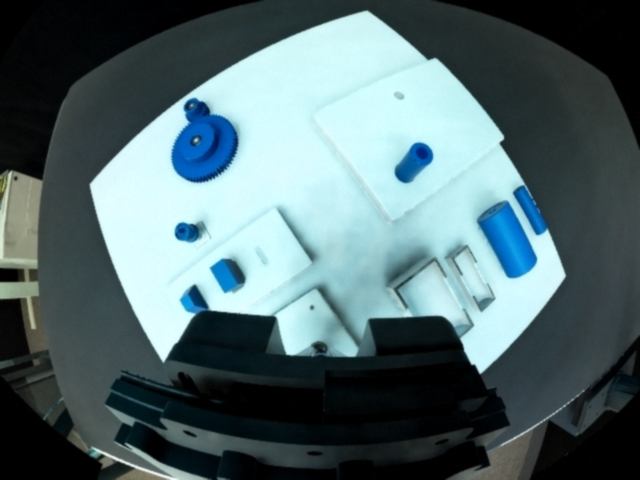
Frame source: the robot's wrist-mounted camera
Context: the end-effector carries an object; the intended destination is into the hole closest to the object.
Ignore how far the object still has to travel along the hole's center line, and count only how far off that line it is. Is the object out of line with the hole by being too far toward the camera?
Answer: No
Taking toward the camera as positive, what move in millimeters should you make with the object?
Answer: 4 mm
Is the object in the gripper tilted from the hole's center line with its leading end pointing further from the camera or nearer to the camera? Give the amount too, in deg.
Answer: Hard to tell from this view: somewhere between 19 deg nearer and 20 deg further. A closer look or another angle would help.
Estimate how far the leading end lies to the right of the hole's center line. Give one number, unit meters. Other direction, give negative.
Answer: 0.002
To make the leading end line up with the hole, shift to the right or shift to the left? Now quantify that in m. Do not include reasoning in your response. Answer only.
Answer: left, 0.002 m
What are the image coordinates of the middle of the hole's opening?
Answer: (318, 349)
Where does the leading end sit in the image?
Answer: (320, 354)
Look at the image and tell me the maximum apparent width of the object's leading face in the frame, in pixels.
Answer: 12 px
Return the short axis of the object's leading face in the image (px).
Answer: 11 px
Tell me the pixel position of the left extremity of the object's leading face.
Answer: (315, 354)
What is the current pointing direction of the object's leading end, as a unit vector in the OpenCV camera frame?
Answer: [0.02, 0.23, 0.97]
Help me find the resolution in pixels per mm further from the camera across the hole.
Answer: 1.2
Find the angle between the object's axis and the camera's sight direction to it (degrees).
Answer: 13 deg
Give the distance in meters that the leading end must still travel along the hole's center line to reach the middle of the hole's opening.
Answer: 0.002 m
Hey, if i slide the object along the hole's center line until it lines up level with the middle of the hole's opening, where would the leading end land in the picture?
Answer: (320, 353)
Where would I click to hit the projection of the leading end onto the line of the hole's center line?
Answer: (318, 349)
